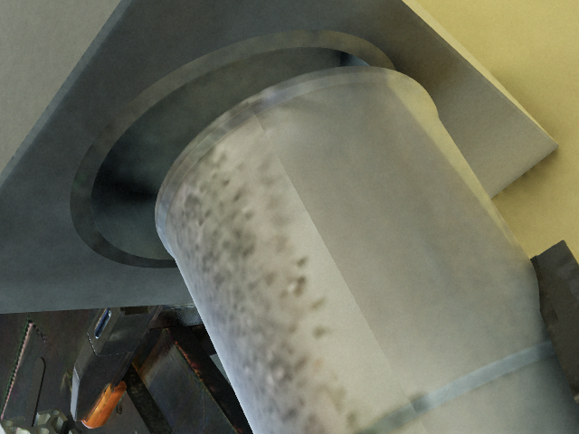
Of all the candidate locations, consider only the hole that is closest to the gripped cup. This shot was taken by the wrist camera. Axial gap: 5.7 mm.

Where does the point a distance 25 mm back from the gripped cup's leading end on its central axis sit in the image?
[354, 279]
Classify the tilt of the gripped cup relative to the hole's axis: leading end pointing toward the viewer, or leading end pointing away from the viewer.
Away
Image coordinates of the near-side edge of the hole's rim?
[192, 78]
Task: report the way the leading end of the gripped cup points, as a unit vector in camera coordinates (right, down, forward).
[-0.38, -0.73, 0.56]
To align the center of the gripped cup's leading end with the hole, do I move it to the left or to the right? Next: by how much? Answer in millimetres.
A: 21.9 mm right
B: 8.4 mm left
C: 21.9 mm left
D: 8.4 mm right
B
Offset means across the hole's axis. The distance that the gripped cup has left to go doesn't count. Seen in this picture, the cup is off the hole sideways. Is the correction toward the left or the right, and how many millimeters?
Toward the left, 8.4 mm
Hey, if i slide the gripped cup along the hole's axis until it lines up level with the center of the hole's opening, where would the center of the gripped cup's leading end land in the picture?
[291, 163]
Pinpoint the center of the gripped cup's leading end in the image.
[303, 183]
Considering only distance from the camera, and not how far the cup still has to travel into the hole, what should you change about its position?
Move it closer to the camera
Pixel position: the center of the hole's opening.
[252, 171]
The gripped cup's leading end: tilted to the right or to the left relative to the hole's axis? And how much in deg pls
Right, 2 deg
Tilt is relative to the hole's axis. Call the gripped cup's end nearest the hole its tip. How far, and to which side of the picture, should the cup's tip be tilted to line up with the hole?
2° to the left
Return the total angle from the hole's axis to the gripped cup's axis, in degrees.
5 deg
